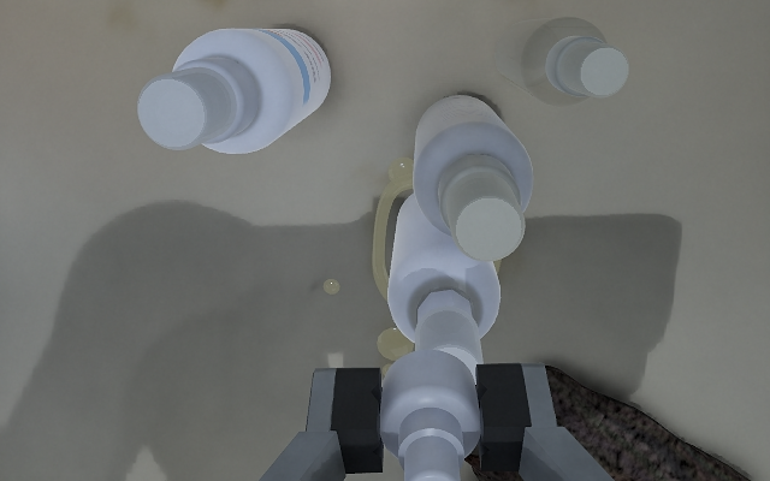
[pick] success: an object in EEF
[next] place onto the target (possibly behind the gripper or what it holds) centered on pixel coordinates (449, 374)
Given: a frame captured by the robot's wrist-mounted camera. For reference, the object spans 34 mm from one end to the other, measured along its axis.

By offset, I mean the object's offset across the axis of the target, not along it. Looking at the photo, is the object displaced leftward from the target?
Yes

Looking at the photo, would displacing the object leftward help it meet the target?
No

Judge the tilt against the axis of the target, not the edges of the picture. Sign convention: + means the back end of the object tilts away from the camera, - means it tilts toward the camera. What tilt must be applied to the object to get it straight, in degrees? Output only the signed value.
-2.8

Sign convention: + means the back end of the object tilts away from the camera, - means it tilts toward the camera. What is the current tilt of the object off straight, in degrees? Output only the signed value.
+2.8

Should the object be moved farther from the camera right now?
Yes

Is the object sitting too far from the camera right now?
No

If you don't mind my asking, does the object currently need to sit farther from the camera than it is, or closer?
farther
